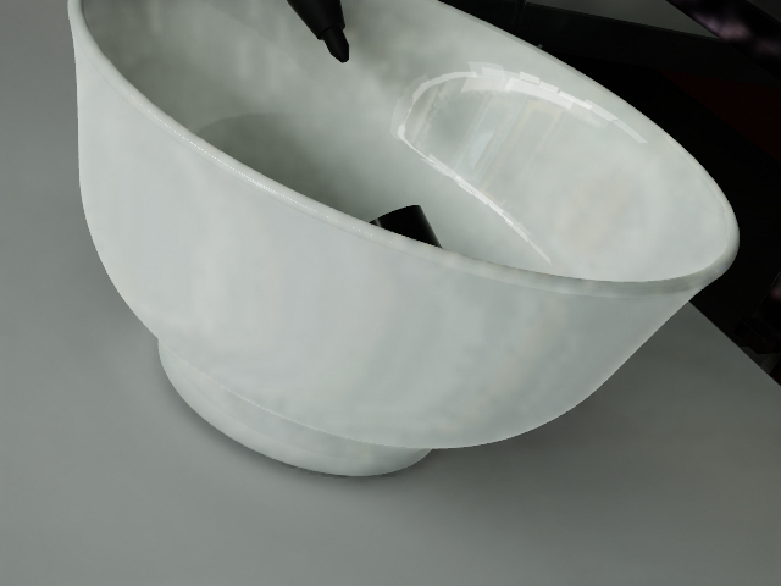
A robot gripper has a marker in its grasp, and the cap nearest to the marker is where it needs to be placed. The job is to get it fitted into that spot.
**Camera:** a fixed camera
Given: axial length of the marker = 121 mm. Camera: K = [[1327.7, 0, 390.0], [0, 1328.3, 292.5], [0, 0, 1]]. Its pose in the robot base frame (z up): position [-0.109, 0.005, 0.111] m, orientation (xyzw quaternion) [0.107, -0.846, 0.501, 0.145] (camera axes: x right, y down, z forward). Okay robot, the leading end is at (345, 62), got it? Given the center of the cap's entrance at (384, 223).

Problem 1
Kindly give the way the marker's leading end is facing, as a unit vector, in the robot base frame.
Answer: [-0.66, 0.55, -0.51]
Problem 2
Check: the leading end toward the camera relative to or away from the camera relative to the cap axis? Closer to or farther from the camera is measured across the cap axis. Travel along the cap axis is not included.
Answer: Toward
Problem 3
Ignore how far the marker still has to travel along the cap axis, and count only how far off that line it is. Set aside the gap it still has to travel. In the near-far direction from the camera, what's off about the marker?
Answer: It's too near the camera.
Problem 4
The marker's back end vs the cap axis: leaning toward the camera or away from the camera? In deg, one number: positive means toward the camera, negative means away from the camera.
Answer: -0.2
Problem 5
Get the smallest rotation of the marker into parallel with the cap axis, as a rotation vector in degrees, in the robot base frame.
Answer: [0, 0, 0]
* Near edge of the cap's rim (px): (380, 217)
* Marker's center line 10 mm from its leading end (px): (324, 17)
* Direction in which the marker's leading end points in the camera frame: [0.42, 0.89, -0.16]
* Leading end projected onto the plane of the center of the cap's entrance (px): (414, 207)
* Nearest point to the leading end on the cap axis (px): (316, 79)
